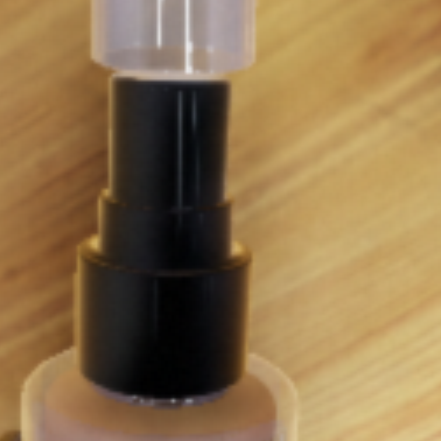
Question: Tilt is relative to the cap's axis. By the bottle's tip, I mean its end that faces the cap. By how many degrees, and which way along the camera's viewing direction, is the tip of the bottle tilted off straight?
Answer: 5.2° away from the camera
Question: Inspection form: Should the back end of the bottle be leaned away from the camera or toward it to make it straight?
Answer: The back end should be leaned 5.2° away from the camera.
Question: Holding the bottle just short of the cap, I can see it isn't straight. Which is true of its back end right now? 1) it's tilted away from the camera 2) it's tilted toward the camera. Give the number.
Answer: 2
